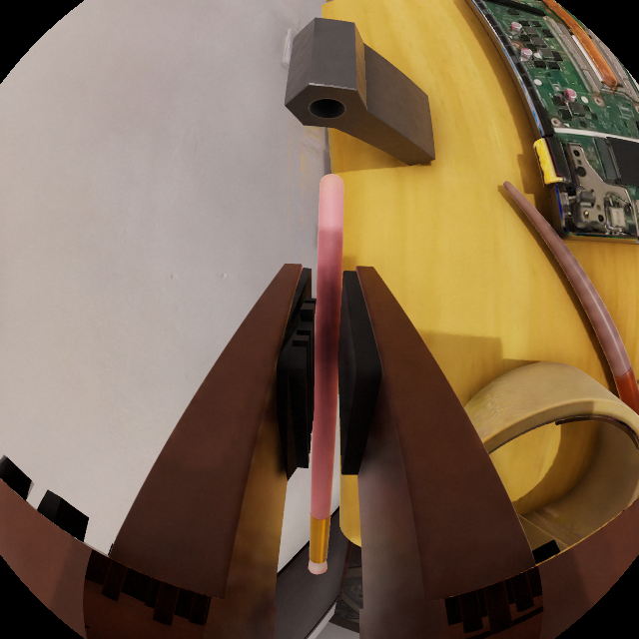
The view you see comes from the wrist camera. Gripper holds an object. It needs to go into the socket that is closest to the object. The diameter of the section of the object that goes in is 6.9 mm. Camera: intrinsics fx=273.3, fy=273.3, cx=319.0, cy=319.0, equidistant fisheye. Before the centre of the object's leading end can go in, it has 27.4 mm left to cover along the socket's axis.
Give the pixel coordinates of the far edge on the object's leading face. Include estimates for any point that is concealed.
x=331, y=179
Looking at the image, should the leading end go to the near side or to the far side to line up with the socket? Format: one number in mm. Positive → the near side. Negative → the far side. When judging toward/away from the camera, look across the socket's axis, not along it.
-3.5
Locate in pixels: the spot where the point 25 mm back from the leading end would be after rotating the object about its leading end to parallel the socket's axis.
x=328, y=260
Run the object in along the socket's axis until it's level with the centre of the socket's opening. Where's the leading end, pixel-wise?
x=334, y=103
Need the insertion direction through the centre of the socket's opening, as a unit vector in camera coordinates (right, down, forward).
[0.04, -0.99, -0.12]
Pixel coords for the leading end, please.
x=332, y=175
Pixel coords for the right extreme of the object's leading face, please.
x=342, y=176
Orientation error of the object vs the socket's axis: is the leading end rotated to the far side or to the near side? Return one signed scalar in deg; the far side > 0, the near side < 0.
1
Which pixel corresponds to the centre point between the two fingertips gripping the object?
x=327, y=317
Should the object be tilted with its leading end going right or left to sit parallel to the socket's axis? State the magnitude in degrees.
1° right
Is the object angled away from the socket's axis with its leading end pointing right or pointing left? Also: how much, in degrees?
1° left
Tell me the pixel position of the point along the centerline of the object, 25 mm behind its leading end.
x=329, y=260
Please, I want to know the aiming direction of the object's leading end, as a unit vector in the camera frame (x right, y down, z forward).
[0.03, -0.99, -0.11]
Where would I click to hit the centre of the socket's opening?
x=327, y=108
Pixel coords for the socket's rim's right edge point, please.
x=344, y=109
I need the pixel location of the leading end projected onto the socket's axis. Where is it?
x=324, y=180
